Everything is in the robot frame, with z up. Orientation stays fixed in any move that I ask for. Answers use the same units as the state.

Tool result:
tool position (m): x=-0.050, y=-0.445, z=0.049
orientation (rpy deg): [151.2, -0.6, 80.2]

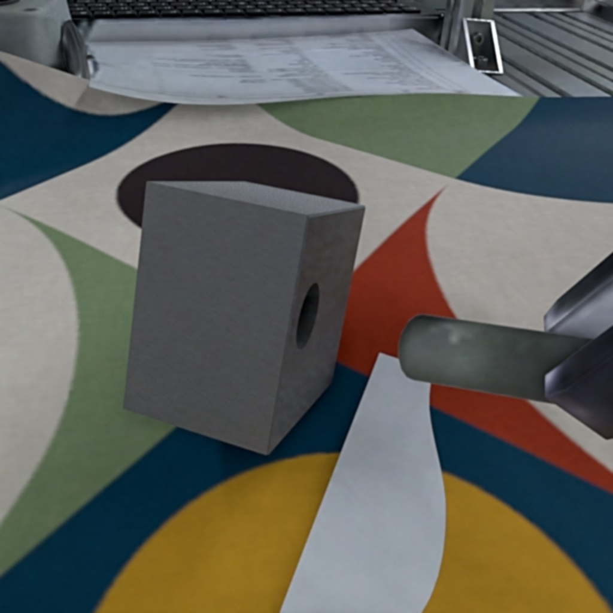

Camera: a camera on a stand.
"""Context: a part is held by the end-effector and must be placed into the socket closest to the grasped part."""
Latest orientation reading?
[151.2, -0.6, 80.2]
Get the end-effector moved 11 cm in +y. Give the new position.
x=-0.050, y=-0.335, z=0.049
